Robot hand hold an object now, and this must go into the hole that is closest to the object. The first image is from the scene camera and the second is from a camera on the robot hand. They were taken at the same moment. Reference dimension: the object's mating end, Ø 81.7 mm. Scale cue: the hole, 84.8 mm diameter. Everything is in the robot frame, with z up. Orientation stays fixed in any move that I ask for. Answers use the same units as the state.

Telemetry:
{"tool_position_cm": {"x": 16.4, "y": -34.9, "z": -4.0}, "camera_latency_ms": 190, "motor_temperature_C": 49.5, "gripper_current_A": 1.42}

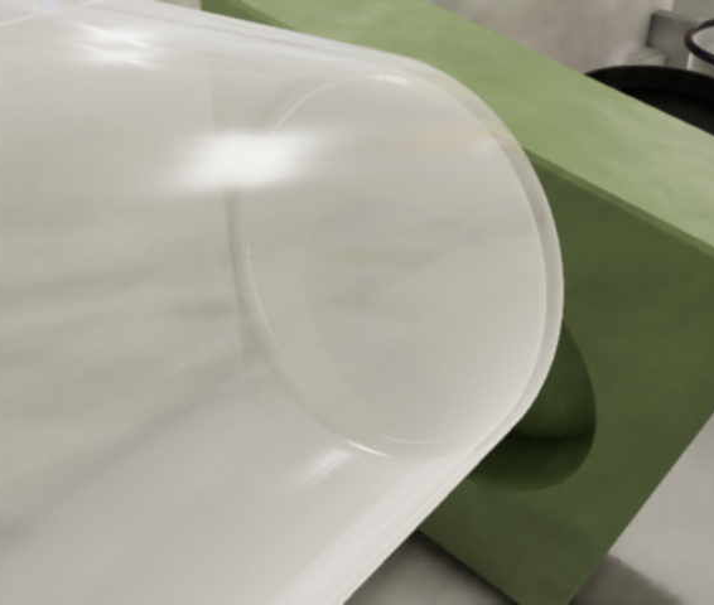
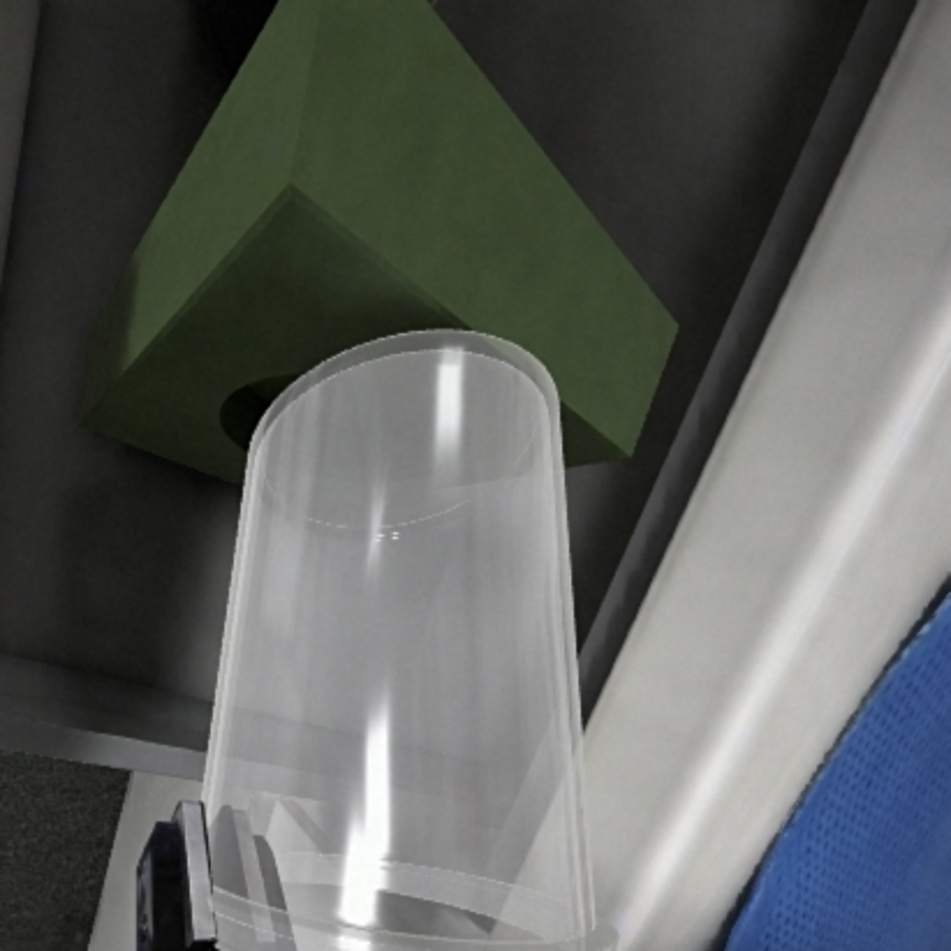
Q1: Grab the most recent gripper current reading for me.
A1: 1.42 A
